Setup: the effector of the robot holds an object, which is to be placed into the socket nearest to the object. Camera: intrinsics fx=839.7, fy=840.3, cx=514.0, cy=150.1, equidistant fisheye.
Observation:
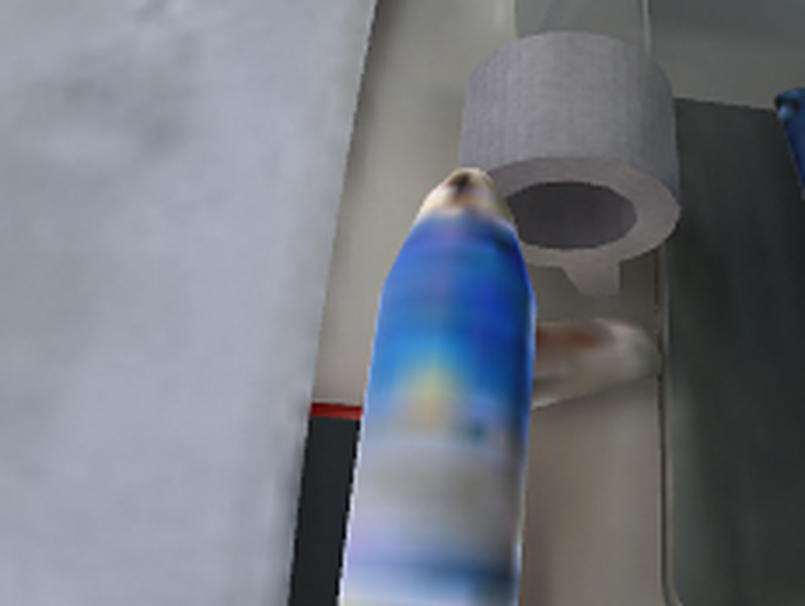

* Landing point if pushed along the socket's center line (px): (471, 173)
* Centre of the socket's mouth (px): (566, 218)

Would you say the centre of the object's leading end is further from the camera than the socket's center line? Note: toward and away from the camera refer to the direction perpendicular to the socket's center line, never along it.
No

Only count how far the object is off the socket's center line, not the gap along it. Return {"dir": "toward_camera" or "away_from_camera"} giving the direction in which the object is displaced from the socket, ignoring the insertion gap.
{"dir": "toward_camera"}
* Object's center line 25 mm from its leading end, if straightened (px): (458, 317)
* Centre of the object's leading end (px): (470, 177)
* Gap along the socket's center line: 1 mm
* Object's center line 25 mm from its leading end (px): (455, 317)
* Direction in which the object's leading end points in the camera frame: [0.07, -0.83, 0.56]
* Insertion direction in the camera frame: [0.05, -0.83, 0.56]

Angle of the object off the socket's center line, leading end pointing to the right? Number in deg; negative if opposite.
1
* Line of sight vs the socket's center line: 61 degrees
